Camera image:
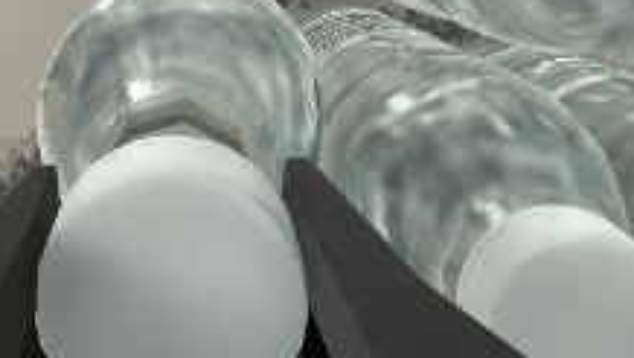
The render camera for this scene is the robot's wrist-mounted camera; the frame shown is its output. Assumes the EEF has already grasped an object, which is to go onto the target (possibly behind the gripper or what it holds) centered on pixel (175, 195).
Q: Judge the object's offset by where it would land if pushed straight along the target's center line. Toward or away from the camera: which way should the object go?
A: Toward the camera
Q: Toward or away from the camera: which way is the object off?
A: Away from the camera
